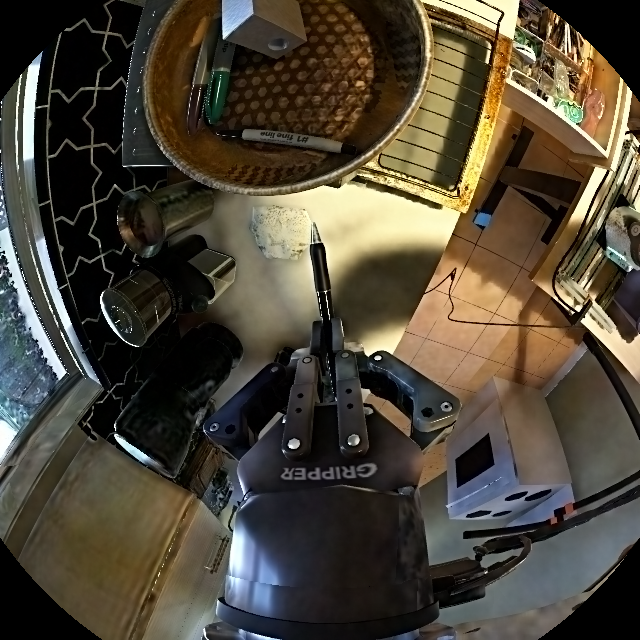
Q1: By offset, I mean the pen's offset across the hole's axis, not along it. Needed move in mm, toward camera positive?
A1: 3 mm
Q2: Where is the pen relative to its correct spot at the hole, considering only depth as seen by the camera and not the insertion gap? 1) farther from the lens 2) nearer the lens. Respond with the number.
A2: 1
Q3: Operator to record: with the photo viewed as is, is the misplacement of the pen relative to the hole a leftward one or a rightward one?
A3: Rightward
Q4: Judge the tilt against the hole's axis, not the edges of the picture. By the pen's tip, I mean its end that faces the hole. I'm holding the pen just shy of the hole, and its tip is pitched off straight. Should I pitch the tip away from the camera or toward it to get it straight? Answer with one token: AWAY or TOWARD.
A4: TOWARD
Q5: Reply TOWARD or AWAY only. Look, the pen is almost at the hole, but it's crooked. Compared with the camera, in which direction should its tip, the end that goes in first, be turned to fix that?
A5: TOWARD
